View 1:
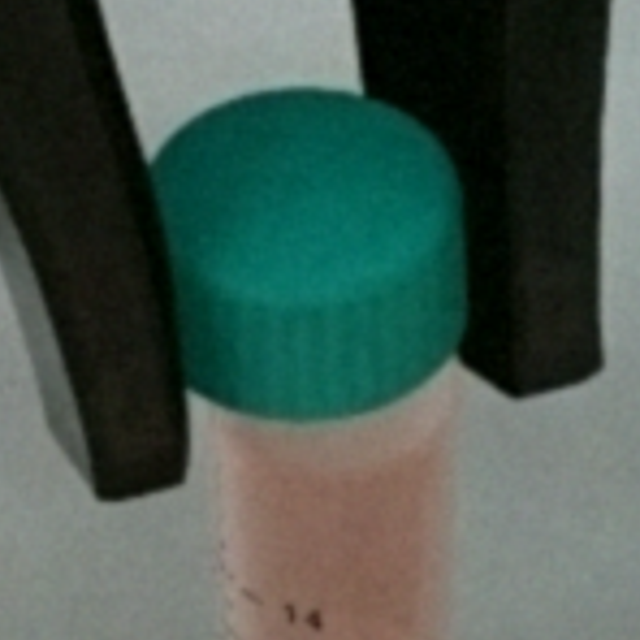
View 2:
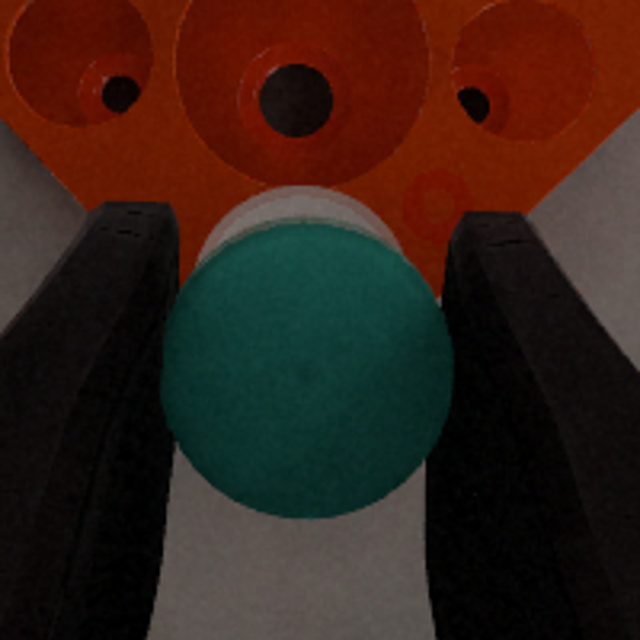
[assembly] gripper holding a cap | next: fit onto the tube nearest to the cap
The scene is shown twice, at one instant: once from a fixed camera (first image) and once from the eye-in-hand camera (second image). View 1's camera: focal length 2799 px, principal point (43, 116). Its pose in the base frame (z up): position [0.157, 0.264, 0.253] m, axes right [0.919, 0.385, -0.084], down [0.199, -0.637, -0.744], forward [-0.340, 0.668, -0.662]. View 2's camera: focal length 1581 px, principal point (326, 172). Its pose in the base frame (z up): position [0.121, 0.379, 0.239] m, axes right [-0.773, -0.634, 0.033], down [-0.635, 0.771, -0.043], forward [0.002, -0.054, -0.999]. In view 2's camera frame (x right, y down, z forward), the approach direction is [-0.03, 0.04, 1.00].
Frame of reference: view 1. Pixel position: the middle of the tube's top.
(332, 381)

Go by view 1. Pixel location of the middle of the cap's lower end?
(303, 304)

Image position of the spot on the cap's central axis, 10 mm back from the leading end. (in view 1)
(300, 191)

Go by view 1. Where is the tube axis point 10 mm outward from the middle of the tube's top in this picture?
(329, 272)

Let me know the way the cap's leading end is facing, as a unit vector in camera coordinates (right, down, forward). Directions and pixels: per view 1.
[0.08, 0.75, 0.65]

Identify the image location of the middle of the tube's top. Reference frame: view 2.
(301, 295)

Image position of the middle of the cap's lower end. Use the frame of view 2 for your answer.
(305, 358)

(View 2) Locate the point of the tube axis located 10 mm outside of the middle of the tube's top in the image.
(304, 300)

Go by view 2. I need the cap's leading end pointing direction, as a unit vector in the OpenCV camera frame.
[-0.02, 0.03, 1.00]

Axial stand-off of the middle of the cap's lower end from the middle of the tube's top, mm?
2.8 mm

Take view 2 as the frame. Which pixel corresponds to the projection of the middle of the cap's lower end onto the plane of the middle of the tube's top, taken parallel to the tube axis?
(304, 356)

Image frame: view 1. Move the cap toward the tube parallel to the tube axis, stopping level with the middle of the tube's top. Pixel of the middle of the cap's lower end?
(303, 334)

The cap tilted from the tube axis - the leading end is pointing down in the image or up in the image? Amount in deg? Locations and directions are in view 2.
Up, 0.7°

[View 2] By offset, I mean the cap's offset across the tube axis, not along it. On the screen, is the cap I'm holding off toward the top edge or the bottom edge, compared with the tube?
bottom

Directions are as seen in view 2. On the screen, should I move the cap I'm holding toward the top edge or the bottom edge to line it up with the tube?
top

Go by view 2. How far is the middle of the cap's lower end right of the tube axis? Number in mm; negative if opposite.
+0.2

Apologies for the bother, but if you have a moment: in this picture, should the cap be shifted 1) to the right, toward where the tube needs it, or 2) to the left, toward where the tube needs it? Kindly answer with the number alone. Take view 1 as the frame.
1

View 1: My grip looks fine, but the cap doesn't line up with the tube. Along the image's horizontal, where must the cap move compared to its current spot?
To the right of it.
